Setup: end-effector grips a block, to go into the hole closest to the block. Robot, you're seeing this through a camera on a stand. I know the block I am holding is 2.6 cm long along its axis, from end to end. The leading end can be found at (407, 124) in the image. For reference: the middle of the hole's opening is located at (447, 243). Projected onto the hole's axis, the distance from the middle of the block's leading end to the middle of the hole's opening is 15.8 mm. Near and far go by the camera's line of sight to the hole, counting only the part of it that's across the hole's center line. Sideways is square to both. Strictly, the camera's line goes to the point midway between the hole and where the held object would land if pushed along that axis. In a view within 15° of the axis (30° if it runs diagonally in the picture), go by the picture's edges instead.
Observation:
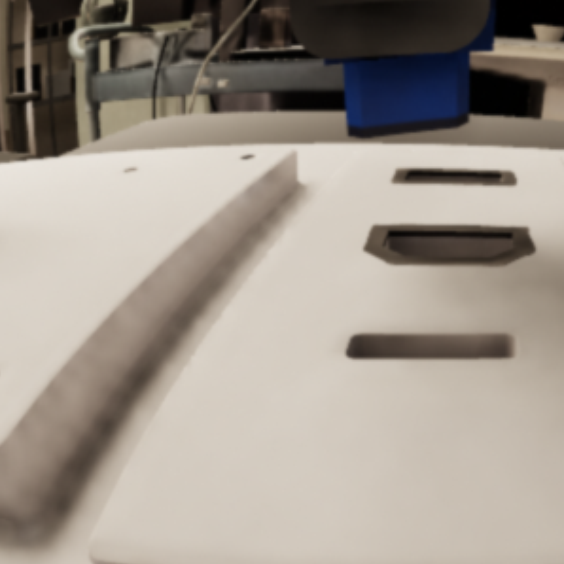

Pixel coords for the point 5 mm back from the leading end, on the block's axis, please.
(406, 87)
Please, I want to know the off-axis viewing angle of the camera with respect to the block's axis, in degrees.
73.0°
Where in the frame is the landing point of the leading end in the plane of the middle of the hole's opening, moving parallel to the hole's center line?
(405, 235)
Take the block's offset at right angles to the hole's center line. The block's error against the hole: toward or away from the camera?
Away
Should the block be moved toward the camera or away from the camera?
toward the camera
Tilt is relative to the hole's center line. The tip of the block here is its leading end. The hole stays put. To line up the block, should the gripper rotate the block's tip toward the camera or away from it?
Rotate the tip 8.0° toward the camera.
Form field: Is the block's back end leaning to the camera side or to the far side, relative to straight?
The back end leans 8.0° to the camera side.
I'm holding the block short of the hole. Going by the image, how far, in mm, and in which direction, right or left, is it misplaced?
6.0 mm, left
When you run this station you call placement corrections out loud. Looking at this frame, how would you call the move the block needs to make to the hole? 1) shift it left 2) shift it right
2
